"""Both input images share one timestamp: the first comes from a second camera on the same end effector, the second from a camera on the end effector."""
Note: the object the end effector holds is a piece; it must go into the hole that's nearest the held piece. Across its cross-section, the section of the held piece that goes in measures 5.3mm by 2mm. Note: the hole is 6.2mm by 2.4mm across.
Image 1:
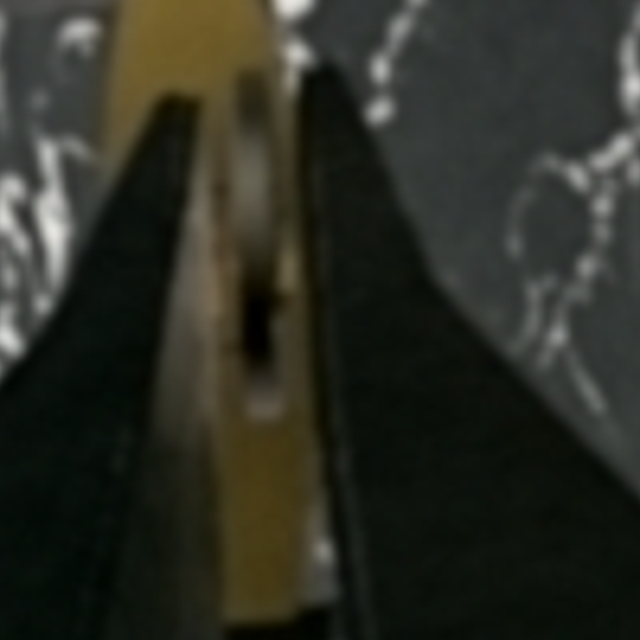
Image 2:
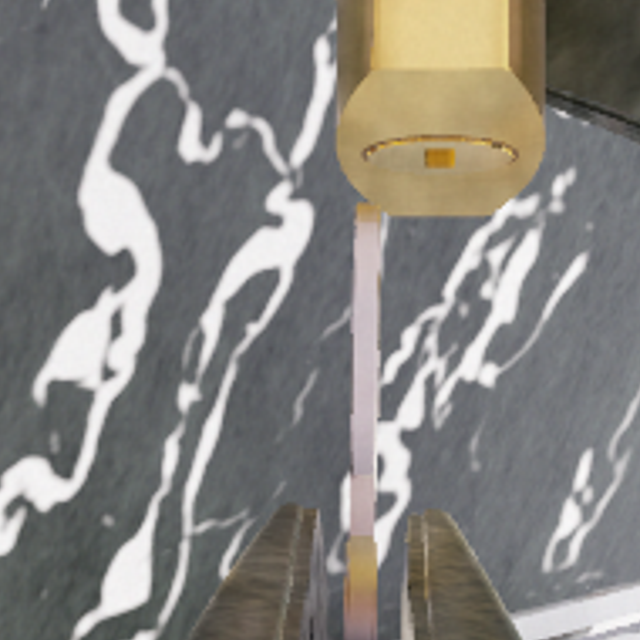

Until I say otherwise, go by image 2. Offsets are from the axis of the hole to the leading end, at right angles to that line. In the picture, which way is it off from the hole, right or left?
left
